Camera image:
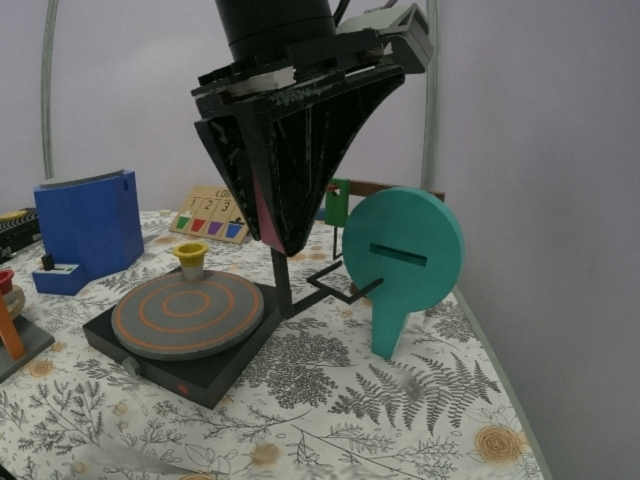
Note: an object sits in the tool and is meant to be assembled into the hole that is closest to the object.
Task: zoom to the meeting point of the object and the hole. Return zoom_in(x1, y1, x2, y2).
zoom_in(230, 170, 460, 400)
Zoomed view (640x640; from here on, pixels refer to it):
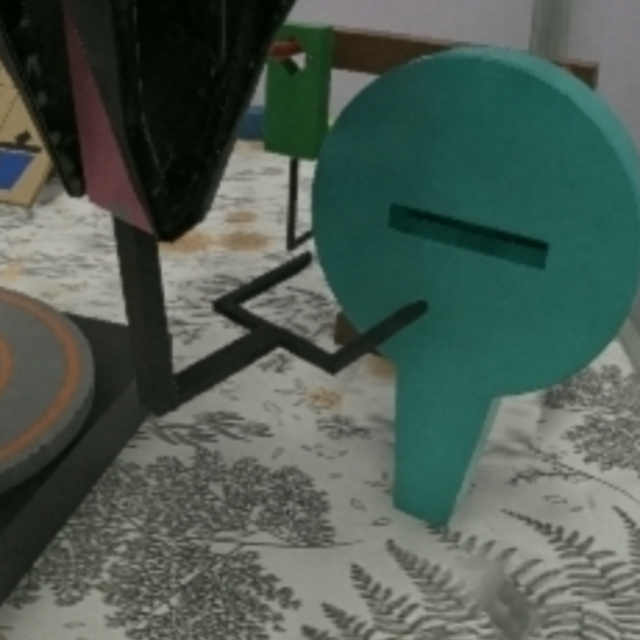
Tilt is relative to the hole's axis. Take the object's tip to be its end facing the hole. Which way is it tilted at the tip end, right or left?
right
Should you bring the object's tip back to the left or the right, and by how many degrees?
The left, 13°
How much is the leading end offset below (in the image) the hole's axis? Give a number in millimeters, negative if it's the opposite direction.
11
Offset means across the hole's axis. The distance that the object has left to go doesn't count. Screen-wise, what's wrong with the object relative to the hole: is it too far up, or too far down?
It's too far down on the screen.
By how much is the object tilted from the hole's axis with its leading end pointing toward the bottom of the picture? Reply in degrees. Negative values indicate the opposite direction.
-7
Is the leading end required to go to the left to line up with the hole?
no
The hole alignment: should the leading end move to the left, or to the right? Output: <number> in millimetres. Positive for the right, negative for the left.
22
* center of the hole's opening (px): (465, 235)
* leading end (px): (364, 279)
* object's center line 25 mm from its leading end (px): (305, 315)
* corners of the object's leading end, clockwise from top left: (308, 250), (427, 301), (426, 312), (308, 260)
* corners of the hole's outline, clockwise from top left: (390, 202), (549, 242), (544, 270), (387, 228)
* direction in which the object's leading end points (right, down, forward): [0.73, -0.33, 0.61]
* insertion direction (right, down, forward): [0.56, -0.26, 0.79]
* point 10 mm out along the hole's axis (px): (453, 246)
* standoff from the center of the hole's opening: 22 mm
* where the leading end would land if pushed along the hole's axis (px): (396, 255)
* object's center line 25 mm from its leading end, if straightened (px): (322, 311)
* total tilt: 15°
